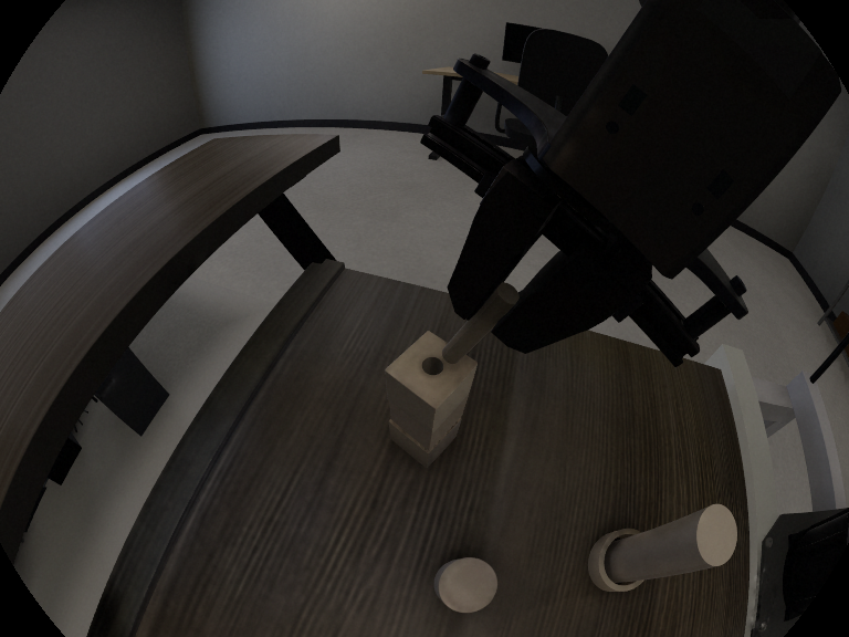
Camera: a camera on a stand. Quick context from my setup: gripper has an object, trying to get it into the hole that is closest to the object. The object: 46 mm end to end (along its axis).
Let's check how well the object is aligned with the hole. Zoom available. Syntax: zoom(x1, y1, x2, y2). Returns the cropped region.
zoom(420, 280, 540, 400)
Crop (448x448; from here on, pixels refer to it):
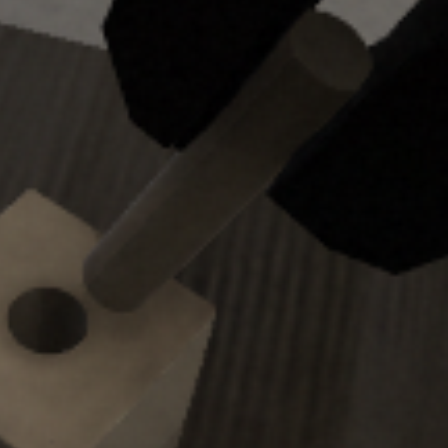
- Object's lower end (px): (115, 280)
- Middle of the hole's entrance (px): (48, 319)
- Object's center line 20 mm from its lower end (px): (195, 196)
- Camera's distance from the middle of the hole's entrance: 14.4 cm
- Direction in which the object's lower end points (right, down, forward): [-0.34, 0.51, 0.79]
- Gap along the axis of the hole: 6 mm
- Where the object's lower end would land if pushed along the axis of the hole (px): (110, 308)
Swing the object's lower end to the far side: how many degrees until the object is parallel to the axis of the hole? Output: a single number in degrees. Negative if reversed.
-7
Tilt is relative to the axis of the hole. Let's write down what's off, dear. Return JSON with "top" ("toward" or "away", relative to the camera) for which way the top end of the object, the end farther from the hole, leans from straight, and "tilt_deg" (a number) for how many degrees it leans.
{"top": "toward", "tilt_deg": 7}
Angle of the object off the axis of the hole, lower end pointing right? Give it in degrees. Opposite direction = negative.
-19
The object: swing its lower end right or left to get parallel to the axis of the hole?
Right
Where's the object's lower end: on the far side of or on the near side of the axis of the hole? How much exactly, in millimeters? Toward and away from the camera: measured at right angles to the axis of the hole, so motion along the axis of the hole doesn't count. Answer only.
3 mm to the far side
